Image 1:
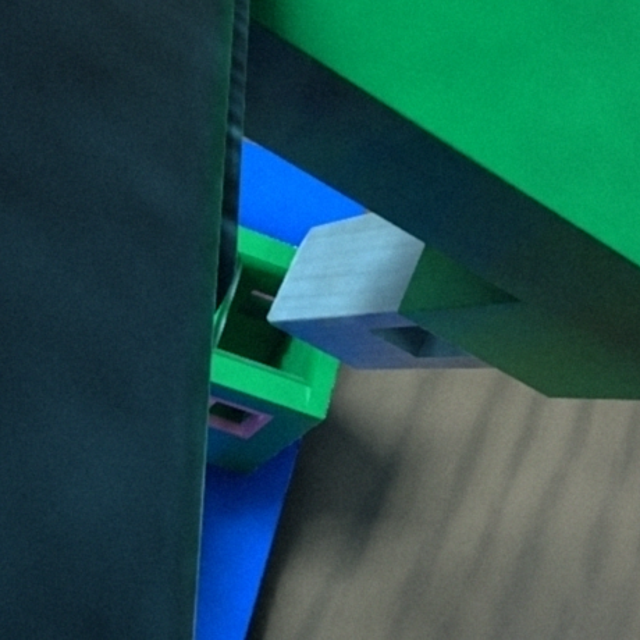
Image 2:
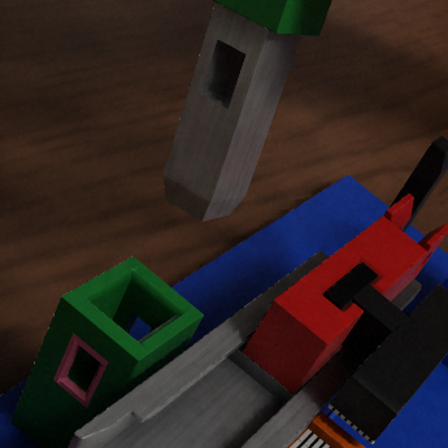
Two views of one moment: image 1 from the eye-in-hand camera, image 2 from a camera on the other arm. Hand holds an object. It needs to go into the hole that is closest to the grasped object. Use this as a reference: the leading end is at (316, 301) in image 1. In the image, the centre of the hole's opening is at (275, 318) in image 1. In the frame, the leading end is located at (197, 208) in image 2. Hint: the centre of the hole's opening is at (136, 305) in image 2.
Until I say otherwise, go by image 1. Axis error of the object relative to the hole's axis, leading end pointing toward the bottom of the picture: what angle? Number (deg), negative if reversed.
-13

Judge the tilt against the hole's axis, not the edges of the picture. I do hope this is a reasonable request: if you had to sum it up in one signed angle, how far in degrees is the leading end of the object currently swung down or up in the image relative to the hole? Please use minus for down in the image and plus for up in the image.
+13°

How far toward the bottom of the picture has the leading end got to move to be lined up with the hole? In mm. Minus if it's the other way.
-6.6

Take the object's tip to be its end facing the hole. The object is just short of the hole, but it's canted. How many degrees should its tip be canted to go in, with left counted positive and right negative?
-9°

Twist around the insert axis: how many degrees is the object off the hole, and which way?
5°, clockwise

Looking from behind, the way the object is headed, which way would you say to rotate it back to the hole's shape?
Counterclockwise.
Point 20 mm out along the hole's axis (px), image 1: (310, 279)
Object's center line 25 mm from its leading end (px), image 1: (406, 289)
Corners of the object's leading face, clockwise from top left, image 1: (297, 242), (367, 282), (334, 358), (262, 320)
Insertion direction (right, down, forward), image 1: [-0.36, 0.34, 0.87]
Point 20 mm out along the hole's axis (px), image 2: (163, 248)
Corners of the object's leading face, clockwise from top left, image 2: (162, 199), (193, 193), (231, 216), (202, 223)
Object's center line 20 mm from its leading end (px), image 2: (223, 128)
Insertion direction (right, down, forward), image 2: [-0.49, 0.66, 0.57]
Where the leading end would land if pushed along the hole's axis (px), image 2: (154, 295)
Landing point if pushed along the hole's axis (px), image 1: (261, 358)
